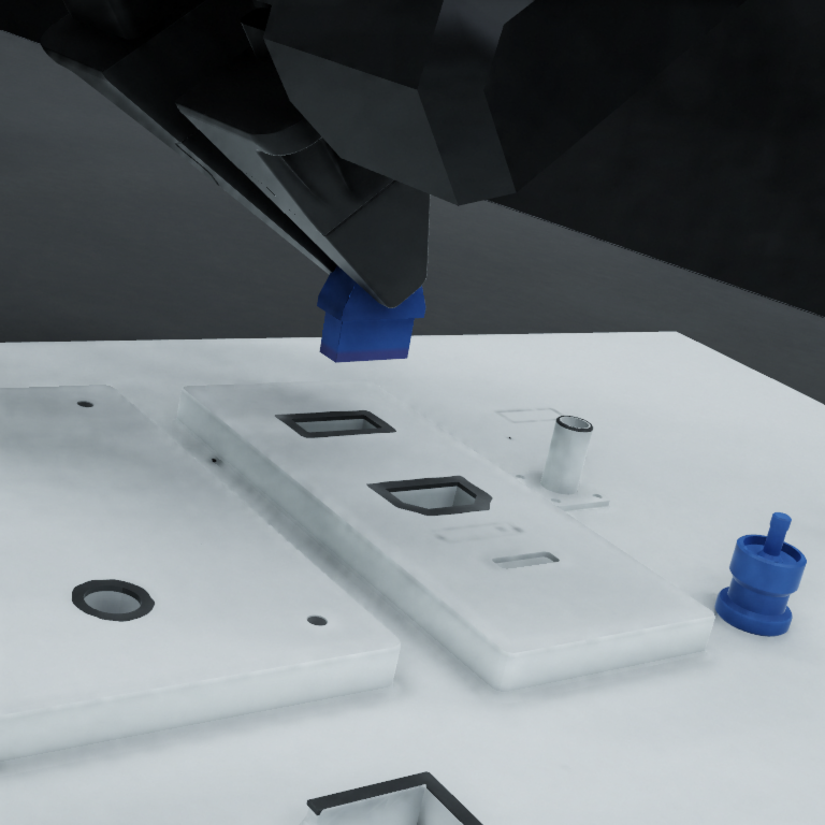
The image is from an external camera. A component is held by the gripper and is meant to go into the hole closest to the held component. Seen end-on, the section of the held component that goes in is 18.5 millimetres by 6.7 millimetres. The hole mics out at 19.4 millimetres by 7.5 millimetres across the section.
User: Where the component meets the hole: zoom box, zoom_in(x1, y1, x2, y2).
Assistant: zoom_in(260, 250, 480, 470)
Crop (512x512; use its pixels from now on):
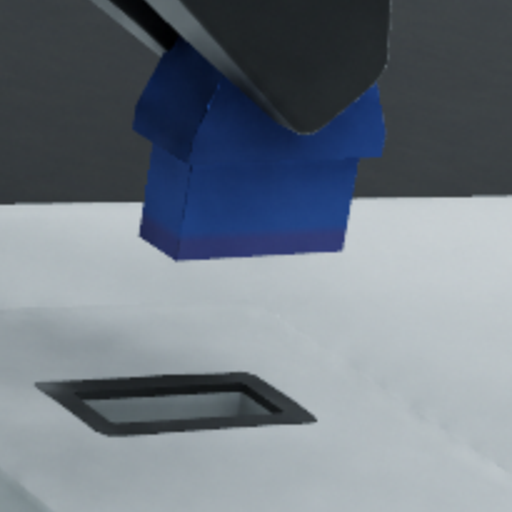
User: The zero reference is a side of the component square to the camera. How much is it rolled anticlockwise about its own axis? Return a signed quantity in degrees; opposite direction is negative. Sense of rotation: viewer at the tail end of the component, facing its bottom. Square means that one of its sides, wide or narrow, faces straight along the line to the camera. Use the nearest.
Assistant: 36
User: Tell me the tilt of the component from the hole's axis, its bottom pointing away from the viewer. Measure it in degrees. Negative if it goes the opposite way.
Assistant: 1
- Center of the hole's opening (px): x=179, y=402
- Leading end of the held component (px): x=241, y=243
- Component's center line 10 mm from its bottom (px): x=259, y=140
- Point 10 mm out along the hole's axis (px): x=199, y=302
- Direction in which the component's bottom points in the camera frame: [-0.17, 0.92, 0.35]
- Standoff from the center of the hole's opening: 16.0 mm
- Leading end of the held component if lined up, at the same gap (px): x=211, y=241
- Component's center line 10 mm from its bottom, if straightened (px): x=262, y=140
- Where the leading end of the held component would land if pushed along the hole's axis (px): x=209, y=404
